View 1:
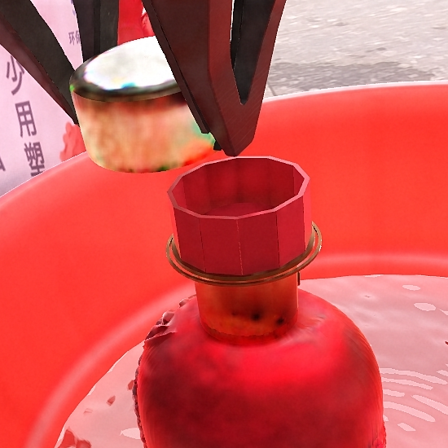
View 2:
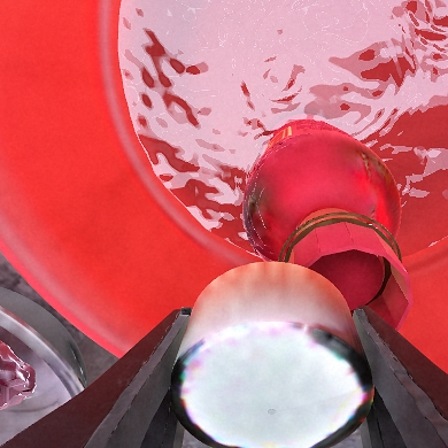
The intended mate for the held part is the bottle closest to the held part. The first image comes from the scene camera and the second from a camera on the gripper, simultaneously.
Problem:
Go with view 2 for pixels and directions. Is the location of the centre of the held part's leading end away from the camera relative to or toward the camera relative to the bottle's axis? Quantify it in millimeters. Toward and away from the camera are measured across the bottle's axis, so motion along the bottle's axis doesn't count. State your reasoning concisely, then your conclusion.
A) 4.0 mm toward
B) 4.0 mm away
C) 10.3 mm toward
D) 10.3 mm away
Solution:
View 2: leading end at [270, 326], bottle at [349, 302]
View 1: leading end at [160, 135], bottle at [236, 184]
Let g be the gap along the axis, d the offset away from view 2's camera, and s the offset to the right in view 2
s ≈ -24.5 mm
In view 2 it looks 1.2 mm out along the axis: 0.61 g + 0.78 d + 0.14 s = 1.2
In view 1 it looks 17.2 mm out along the axis: 0.9 g - 0.41 d - 0.17 s = 17.2
Solving: g = 12.7 mm, d = -4.0 mm
=> A
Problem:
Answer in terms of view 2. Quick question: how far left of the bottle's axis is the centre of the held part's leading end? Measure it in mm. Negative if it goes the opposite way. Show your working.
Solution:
Leading end at [270, 326], bottle at [349, 302]
Gap along the axis ≈ 12.5 mm
Pushed straight on, it lands at [271, 300]
Its miss has a component of 76.6 px left
Scale that way ≈ 3.13 px/mm
Offset = 76.6 / 3.13 = 24.5 mm
=> 24.5
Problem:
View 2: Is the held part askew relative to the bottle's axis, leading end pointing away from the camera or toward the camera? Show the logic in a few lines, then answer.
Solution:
Leading end at [270, 326]
20 mm back along its center line: [270, 391]
If it were straight, that would be at [268, 386]
The difference has a component of 5.2 px away from the camera
At about 3.32 px/mm, that's 5.2 / 3.32 = 1.6 mm
Its rear end leans asin(1.6 / 20) = 5° that way, so its leading end points toward the camera
=> Toward
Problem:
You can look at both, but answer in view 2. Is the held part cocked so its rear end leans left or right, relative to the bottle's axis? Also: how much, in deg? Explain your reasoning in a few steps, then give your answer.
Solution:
Leading end at [270, 326]
20 mm back along its center line: [270, 391]
If it were straight, that would be at [268, 386]
The difference has a component of 1.4 px right
At about 4.29 px/mm, that's 1.4 / 4.29 = 0.3 mm
Its rear end leans asin(0.3 / 20) = 1° that way, so its leading end points left
=> Right, 1°
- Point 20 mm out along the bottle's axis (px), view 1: [230, 119]
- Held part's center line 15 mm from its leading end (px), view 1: [152, 88]
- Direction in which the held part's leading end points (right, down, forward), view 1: [0.21, 0.79, 0.57]
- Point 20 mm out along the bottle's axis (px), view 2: [364, 349]
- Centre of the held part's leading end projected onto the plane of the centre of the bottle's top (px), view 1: [166, 173]
